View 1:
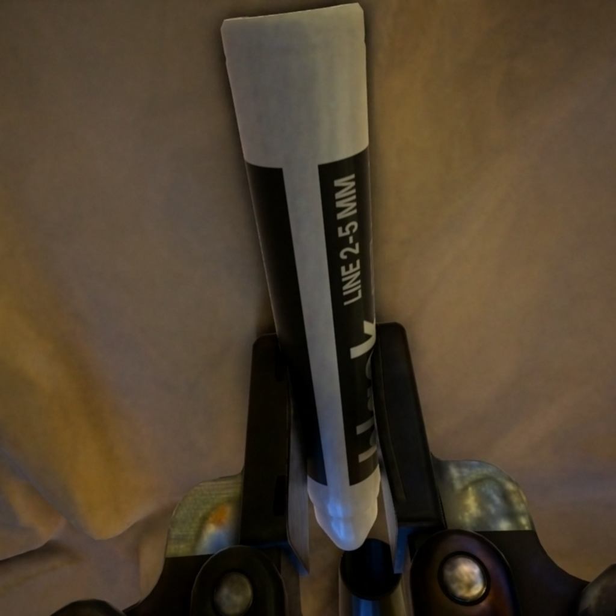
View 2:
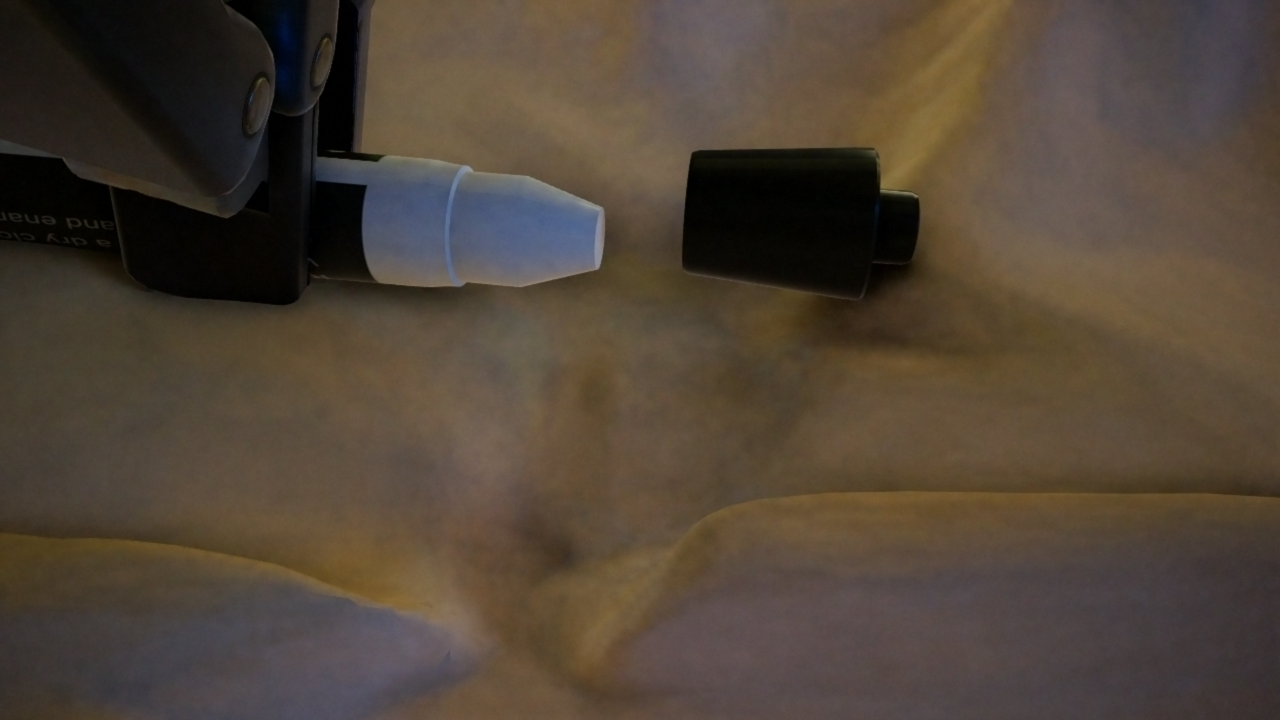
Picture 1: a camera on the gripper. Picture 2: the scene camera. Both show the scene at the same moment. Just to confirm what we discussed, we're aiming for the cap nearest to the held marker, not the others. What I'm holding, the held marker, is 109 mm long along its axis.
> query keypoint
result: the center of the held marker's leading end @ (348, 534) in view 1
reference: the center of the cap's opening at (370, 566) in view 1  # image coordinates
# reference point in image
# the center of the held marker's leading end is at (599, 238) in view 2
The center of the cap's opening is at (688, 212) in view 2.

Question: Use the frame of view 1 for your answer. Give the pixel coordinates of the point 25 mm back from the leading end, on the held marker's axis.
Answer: (341, 465)
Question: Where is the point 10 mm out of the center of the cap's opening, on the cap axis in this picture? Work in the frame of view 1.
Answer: (368, 542)
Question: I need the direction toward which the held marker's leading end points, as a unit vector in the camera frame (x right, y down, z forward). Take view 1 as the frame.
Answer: [0.11, 0.84, 0.53]
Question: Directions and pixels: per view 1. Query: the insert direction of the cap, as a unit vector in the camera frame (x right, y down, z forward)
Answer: [0.11, 0.85, 0.52]
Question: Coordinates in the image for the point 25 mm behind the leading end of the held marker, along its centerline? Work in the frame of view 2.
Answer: (413, 222)
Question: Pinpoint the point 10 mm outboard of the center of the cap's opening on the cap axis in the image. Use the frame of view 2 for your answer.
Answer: (612, 206)
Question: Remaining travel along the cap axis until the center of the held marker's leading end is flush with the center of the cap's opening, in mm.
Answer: 11.0 mm
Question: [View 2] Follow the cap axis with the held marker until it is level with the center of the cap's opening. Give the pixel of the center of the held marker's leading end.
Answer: (684, 244)
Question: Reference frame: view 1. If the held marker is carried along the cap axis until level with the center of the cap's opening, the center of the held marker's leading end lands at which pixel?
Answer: (351, 561)
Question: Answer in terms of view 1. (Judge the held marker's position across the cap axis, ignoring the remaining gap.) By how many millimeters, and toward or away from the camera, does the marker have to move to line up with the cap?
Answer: 1.7 mm toward the camera.
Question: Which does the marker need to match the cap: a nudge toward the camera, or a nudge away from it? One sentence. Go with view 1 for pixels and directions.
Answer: It needs a nudge toward the camera.
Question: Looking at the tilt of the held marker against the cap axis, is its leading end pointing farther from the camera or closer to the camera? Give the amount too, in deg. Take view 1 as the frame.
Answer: 1° farther
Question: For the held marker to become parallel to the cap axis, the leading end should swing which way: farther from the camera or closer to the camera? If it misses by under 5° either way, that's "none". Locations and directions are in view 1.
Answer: none
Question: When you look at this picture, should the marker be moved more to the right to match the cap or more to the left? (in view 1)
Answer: right
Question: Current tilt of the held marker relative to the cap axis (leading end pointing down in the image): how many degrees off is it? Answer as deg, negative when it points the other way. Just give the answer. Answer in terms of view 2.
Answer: 1
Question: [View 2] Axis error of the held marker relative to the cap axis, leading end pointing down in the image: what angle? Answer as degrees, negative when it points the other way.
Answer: 1
